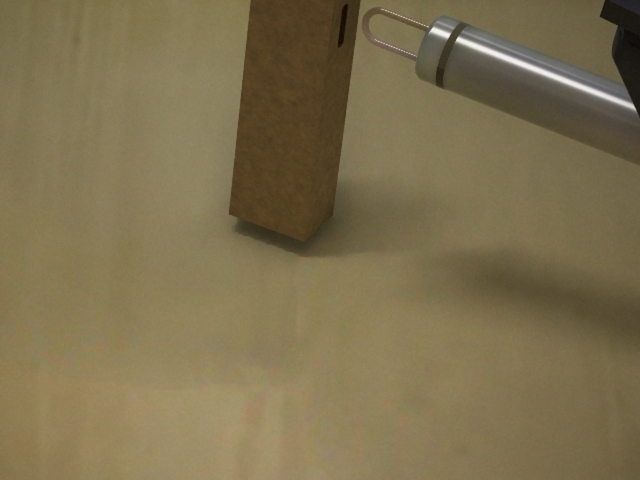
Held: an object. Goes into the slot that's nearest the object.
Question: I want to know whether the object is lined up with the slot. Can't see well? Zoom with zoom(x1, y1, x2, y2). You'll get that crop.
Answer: zoom(290, 0, 480, 190)
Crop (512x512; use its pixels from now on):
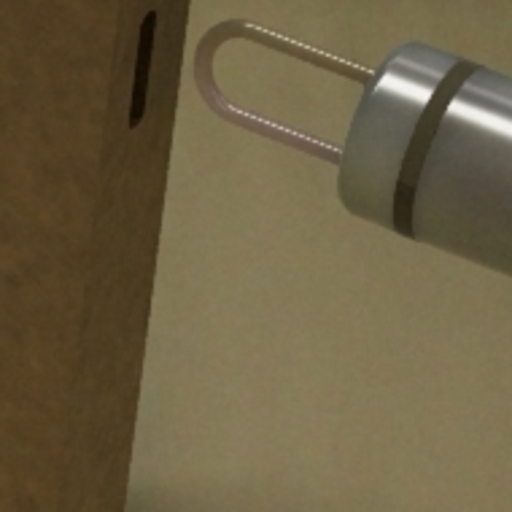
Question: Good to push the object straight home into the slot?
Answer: Not yet. Swing the object's tail end 3 degrees toward the top of the picture and 3 degrees to the near side, pivoting on its leading end. Shift the object 3.2 mm toward the bottom of the picture and 3.0 mm to the far side. Then push it straight in.
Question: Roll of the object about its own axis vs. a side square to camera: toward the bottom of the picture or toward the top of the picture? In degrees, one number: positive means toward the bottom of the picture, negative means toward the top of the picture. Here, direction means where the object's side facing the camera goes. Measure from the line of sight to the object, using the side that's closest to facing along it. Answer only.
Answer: 28
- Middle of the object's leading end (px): (194, 53)
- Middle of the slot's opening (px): (142, 69)
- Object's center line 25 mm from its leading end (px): (411, 138)
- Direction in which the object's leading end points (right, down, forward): [-0.88, -0.37, 0.29]
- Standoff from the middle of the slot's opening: 6.2 mm
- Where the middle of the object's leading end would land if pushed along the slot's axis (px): (141, 36)
